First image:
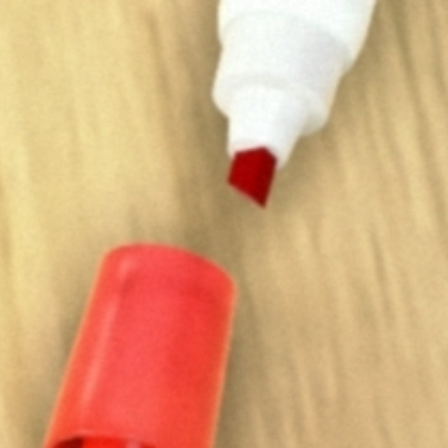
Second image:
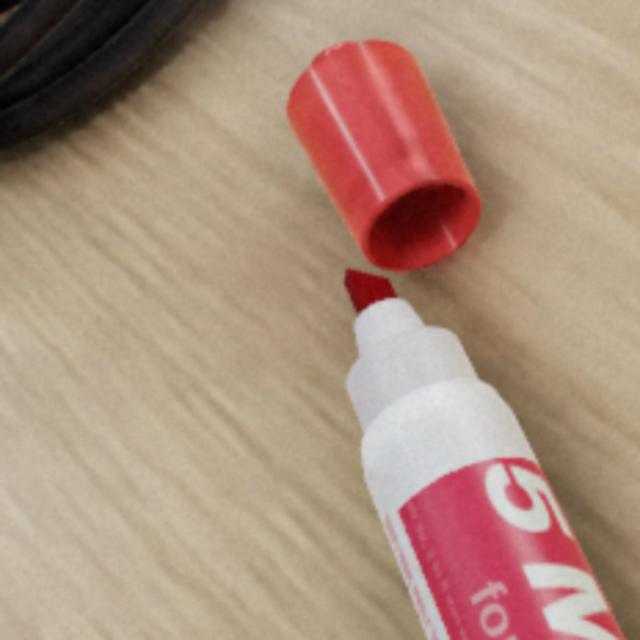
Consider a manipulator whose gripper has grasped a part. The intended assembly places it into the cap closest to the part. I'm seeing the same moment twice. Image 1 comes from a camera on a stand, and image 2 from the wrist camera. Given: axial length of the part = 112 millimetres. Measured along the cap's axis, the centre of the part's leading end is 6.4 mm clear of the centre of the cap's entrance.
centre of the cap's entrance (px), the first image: (169,276)
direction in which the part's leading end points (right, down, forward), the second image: [-0.38, -0.71, 0.59]
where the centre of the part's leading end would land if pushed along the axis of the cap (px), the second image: (336,232)
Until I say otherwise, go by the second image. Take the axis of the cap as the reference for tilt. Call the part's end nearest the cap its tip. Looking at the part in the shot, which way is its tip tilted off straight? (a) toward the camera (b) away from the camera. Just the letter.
a
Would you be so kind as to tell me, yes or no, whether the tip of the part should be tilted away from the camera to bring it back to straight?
Yes
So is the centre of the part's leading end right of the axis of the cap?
no
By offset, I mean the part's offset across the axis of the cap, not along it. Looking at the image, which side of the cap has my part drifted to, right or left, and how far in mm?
Left, 9 mm
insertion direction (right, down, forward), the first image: [-0.23, 0.88, -0.42]
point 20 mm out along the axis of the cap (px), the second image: (487,356)
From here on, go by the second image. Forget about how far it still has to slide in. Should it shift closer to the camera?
No
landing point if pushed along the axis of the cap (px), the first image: (237,258)
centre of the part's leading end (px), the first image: (249,204)
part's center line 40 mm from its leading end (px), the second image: (494,590)
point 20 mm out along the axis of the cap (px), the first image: (205,114)
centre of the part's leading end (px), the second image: (355,273)
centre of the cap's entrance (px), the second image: (422,227)
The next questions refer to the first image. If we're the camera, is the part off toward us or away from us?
toward us
